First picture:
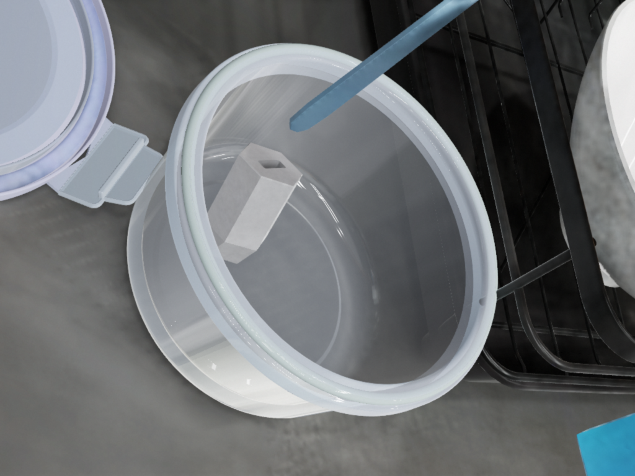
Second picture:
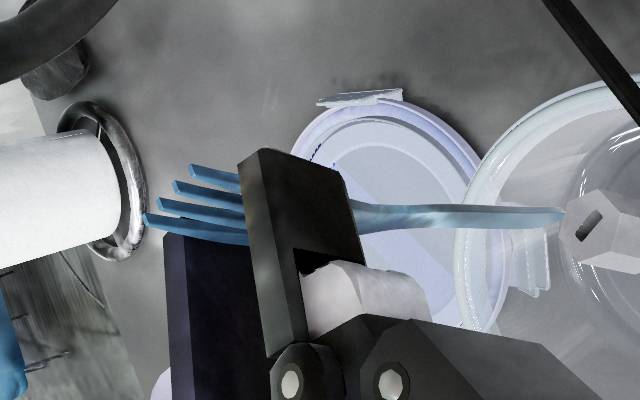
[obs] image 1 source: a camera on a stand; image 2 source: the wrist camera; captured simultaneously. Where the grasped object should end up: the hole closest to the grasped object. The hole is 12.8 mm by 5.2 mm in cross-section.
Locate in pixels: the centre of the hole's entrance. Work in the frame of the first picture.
[271, 163]
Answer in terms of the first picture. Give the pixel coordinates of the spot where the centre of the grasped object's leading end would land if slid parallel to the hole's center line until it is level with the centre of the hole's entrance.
[272, 164]
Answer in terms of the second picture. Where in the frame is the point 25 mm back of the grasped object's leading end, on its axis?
[525, 216]
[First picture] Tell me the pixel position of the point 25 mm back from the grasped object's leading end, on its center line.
[339, 91]
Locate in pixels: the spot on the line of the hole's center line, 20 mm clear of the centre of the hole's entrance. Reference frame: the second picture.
[550, 216]
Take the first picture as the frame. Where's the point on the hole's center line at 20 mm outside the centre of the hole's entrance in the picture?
[295, 122]
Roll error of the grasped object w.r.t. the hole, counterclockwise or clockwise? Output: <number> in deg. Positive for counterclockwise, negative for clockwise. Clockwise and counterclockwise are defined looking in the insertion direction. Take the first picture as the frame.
-15.7
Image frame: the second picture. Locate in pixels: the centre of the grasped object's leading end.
[556, 217]
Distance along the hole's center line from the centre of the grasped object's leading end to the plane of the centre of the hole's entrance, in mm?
17 mm
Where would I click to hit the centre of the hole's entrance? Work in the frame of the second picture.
[588, 225]
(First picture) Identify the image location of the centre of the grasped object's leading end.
[292, 128]
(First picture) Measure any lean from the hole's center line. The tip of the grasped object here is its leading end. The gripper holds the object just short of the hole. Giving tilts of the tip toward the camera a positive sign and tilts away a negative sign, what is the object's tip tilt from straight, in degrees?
-7.0°
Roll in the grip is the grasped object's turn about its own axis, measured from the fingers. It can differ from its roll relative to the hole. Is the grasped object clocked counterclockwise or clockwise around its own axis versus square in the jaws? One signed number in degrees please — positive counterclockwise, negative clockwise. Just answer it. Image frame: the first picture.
2.8
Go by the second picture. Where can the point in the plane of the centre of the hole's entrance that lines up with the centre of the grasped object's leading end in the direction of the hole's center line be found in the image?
[589, 225]
